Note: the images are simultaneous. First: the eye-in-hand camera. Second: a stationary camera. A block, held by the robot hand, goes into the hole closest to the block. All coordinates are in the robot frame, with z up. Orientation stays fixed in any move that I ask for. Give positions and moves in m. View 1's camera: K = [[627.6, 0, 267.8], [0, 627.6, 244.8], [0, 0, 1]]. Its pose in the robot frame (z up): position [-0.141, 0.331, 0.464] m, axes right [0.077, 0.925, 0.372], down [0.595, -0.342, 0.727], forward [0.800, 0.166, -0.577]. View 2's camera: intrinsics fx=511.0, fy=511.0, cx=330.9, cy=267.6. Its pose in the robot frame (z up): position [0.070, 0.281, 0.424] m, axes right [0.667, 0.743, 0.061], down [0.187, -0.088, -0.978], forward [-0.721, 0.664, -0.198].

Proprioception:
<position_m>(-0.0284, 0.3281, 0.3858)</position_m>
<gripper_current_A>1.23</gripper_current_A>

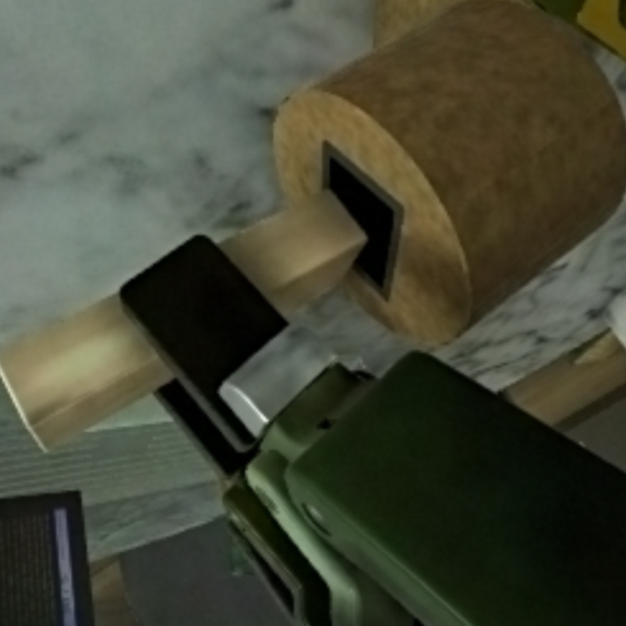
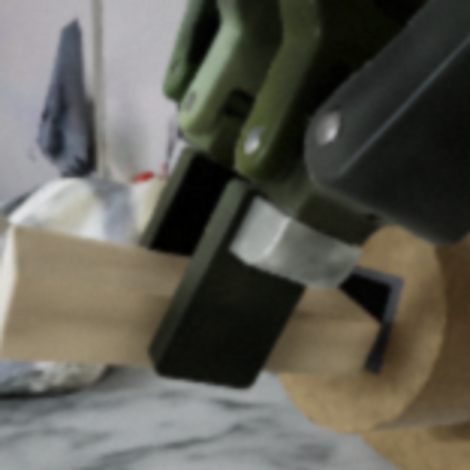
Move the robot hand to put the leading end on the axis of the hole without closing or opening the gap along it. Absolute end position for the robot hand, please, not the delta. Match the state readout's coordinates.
(-0.0344, 0.3290, 0.3895)
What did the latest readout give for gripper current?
1.23 A
